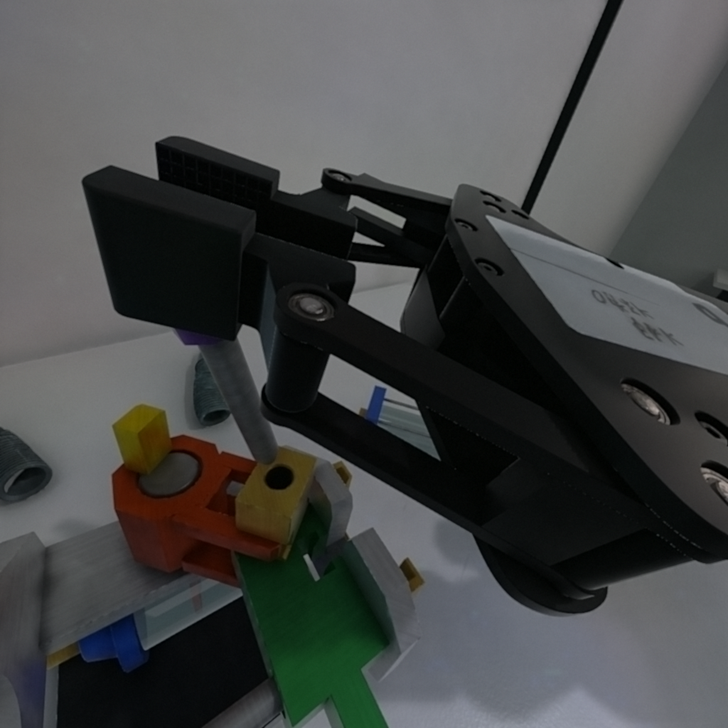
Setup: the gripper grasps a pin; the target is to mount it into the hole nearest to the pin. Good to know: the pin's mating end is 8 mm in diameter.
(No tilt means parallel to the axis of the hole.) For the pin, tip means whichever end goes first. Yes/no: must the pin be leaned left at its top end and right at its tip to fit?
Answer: no
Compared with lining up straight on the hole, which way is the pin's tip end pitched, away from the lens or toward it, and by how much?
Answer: Away from the lens, 7.5°
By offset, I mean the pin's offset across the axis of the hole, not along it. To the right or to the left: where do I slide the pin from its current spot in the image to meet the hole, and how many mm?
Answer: To the right, 3.9 mm
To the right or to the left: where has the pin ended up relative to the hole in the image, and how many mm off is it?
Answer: To the left, 3.9 mm
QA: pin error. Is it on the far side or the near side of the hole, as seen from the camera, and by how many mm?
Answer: Far side, 1.7 mm
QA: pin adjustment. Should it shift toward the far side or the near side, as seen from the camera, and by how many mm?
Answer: Near side, 1.7 mm
